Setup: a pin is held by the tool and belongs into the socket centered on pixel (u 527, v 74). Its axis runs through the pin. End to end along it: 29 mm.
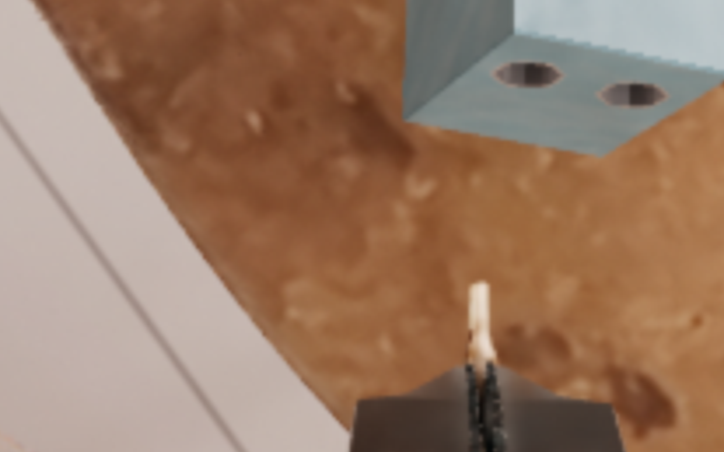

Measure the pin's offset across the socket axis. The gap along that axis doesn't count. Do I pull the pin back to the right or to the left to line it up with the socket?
right

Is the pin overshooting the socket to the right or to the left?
left

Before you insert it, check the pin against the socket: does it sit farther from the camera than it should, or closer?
Closer

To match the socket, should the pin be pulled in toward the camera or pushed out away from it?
Pushed out

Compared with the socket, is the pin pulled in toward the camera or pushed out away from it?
Pulled in
